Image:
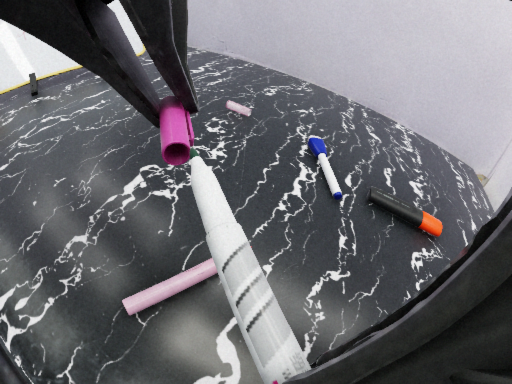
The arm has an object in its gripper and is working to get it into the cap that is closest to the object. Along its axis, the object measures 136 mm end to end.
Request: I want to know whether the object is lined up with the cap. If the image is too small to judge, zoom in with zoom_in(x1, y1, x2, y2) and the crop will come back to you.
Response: zoom_in(110, 100, 240, 230)
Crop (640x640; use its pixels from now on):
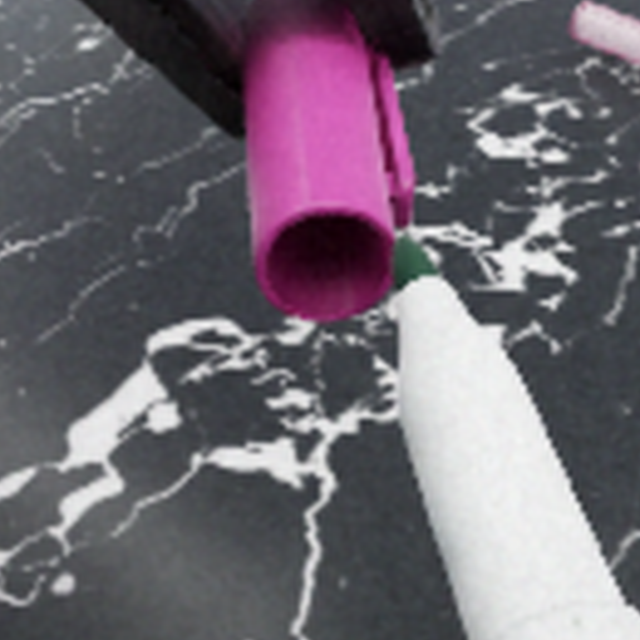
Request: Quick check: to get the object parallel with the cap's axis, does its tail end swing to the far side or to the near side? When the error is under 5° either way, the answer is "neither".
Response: neither
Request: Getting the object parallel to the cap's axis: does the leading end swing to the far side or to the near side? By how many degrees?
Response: far side, 3°
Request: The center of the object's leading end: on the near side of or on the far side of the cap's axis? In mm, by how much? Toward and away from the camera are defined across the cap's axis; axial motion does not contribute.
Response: near side, 2.4 mm
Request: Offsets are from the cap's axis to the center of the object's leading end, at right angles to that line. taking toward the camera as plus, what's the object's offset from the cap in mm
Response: +2.4 mm
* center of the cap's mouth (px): [327, 266]
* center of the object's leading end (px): [402, 239]
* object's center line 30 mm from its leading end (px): [524, 567]
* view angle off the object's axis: 40°
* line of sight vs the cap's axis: 37°
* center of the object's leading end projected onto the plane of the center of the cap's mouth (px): [399, 226]
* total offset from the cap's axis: 6.2 mm
